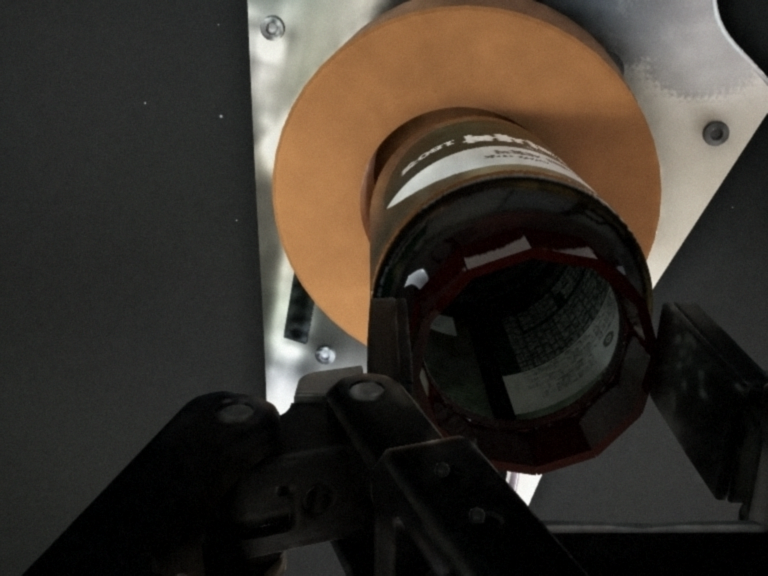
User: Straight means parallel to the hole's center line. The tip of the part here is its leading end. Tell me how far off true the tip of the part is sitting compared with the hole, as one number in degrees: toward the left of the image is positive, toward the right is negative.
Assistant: 9°

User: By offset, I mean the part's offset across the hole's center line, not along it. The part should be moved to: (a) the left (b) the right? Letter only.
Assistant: a

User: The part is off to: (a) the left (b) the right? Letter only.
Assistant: b

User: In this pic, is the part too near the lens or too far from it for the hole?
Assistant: Too near

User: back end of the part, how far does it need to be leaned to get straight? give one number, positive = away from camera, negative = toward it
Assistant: +7°

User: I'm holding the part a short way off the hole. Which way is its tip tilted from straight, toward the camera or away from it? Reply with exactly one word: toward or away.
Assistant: away

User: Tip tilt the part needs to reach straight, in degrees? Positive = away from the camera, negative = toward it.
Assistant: -7°
